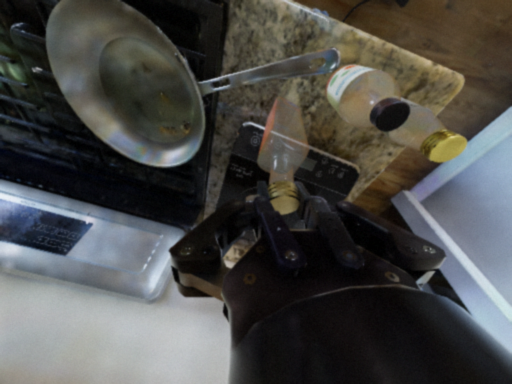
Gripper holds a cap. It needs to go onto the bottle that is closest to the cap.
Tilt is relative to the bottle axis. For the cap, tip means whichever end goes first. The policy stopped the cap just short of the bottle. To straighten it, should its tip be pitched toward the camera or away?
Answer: Its tip should be pitched away from the camera.

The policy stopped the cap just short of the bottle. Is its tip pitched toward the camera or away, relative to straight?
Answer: Its tip is pitched toward the camera.

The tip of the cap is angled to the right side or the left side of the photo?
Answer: It is angled to the left side.

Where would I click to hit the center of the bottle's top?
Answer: (281, 188)

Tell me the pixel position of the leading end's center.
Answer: (280, 191)

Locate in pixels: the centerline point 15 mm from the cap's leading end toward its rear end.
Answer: (282, 204)

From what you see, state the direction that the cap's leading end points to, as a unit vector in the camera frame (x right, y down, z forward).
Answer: [-0.03, -0.78, 0.62]

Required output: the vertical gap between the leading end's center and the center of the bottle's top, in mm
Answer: 6.4 mm

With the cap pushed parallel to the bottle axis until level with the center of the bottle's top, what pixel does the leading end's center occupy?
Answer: (280, 187)
